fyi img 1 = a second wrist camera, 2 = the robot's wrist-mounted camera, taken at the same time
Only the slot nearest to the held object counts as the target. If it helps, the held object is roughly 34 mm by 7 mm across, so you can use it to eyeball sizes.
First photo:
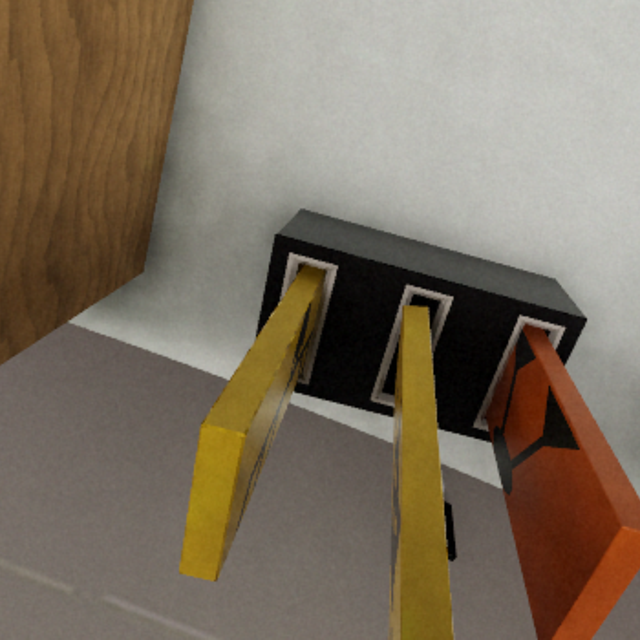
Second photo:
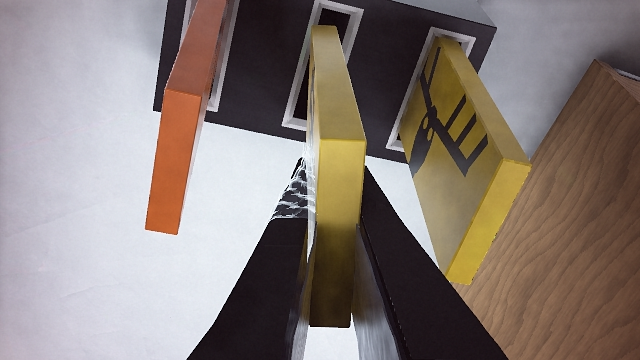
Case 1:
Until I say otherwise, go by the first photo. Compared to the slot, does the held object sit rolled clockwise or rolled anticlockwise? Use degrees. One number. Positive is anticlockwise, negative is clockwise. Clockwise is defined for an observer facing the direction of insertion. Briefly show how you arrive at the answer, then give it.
Across its leading end, its midline runs from (398, 352) to (422, 354)
Matched to the slot, that would run from (398, 351) to (422, 356)
So it's rolled about 11° anticlockwise
=> 11
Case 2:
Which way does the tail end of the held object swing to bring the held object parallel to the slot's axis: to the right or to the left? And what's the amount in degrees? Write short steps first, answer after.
Leading end at (410, 353)
50 mm back along its center line: (413, 521)
If it were straight, that would be at (409, 491)
The difference has a component of 3.6 px to the right
At about 5.22 px/mm, that's 3.6 / 5.22 = 0.7 mm
Its tail end leans asin(0.7 / 50) = 1° that way, so its leading end points to the left
=> 1° left
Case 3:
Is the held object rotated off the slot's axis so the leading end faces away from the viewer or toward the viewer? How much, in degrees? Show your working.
Leading end at (410, 353)
50 mm back along its center line: (413, 521)
If it were straight, that would be at (409, 491)
The difference has a component of 33.1 px away from the viewer
At about 3.92 px/mm, that's 33.1 / 3.92 = 8.4 mm
Its tail end leans asin(8.4 / 50) = 10° that way, so its leading end points toward the viewer
=> 10° toward
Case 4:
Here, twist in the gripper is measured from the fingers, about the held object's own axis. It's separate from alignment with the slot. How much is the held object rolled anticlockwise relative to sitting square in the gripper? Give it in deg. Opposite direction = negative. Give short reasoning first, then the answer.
Across its leading end, its midline runs from (398, 352) to (422, 354)
Square in the fingers, that would run from (398, 353) to (422, 354)
So it's rolled about 1° clockwise
=> -1
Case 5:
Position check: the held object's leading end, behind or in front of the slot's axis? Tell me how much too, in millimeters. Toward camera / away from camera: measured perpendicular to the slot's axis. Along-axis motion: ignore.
2.1 mm in front
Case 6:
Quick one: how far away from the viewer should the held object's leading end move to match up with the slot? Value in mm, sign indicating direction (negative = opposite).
2.1
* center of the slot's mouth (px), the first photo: (409, 351)
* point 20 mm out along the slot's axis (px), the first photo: (409, 391)
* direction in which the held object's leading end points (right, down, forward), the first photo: [0.03, -0.51, 0.86]
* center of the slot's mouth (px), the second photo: (320, 70)
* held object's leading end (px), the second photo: (320, 84)
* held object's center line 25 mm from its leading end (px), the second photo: (323, 110)
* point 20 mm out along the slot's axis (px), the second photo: (323, 101)
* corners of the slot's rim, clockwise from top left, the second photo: (319, 5), (355, 14), (321, 129), (288, 122)
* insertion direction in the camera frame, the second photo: [-0.04, -0.55, 0.83]
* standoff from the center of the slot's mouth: 4.8 mm
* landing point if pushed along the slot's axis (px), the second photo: (319, 77)
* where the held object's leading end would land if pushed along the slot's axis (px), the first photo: (410, 345)
